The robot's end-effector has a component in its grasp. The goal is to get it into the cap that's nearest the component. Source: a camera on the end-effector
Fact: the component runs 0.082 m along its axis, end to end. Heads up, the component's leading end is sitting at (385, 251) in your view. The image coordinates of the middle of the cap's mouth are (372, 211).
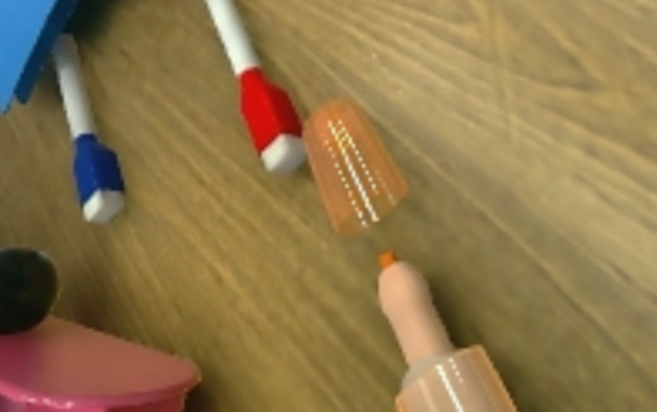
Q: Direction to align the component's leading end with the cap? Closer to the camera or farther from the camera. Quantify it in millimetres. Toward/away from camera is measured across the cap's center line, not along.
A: Can't tell exactly from this view: somewhere between 7.0 mm closer and 4.0 mm farther. A closer look or another angle would help.
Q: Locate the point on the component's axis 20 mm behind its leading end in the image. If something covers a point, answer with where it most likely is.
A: (415, 320)
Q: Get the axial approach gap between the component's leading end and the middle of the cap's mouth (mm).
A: 13.4
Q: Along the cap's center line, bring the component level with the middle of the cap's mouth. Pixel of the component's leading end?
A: (365, 210)
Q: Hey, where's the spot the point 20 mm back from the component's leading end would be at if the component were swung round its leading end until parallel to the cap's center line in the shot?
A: (417, 320)
